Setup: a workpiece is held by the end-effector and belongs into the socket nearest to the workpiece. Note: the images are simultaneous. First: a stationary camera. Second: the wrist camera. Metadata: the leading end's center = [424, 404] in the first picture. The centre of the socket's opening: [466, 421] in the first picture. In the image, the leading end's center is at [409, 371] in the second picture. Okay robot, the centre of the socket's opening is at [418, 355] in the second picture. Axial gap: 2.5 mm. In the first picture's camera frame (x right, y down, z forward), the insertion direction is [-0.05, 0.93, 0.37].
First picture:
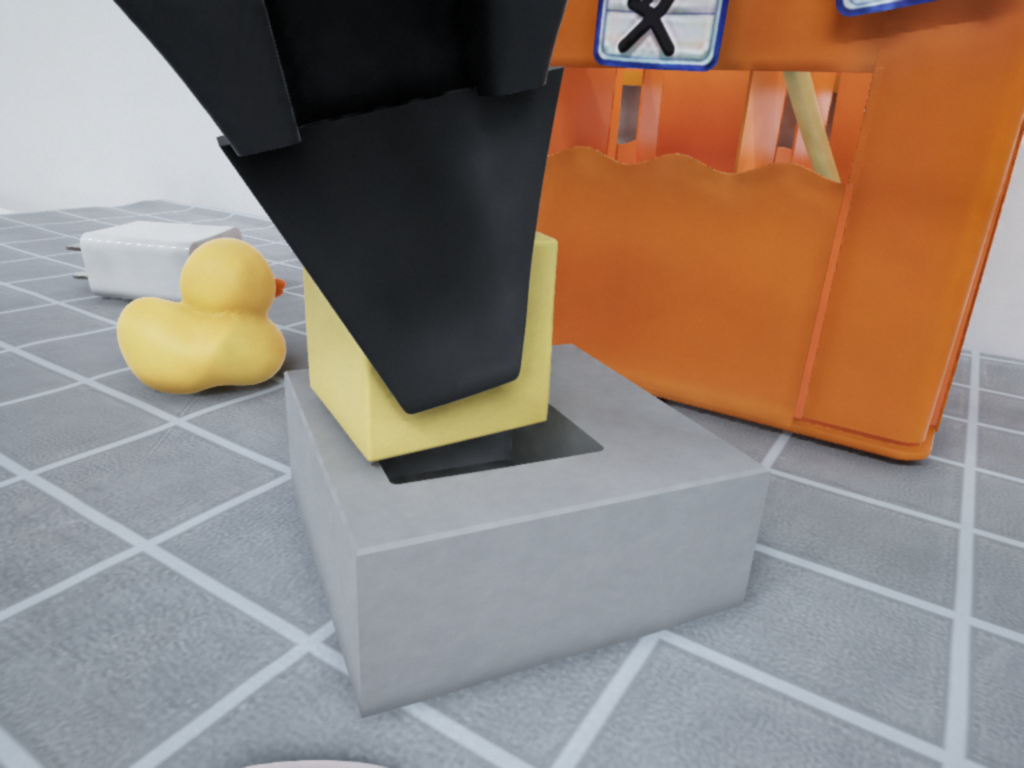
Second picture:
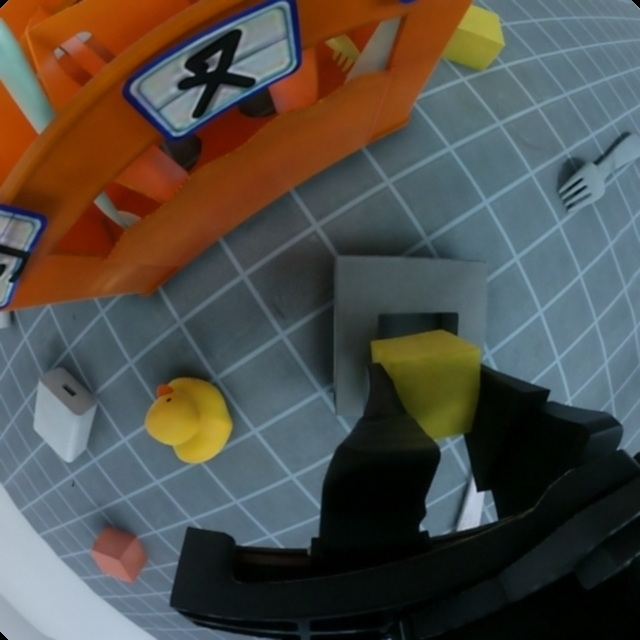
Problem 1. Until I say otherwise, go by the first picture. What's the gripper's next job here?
Swing the workpiece's rear end 2 degrees further from the camera, pivoting on its leading end. Twist it 7 degrees clockwise, as seen from its rear end. Shift the workpiece 8.1 mm to the right and 1.9 mm nearer to the camera. Then push it straight in.
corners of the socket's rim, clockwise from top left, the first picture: [341, 395], [517, 375], [606, 450], [392, 486]
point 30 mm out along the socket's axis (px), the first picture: [470, 268]
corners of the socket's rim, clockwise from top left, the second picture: [377, 312], [458, 312], [452, 394], [374, 397]
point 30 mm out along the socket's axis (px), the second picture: [440, 373]
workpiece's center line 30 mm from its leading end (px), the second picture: [432, 395]
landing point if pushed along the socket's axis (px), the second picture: [407, 370]
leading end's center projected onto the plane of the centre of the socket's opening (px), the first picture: [424, 416]
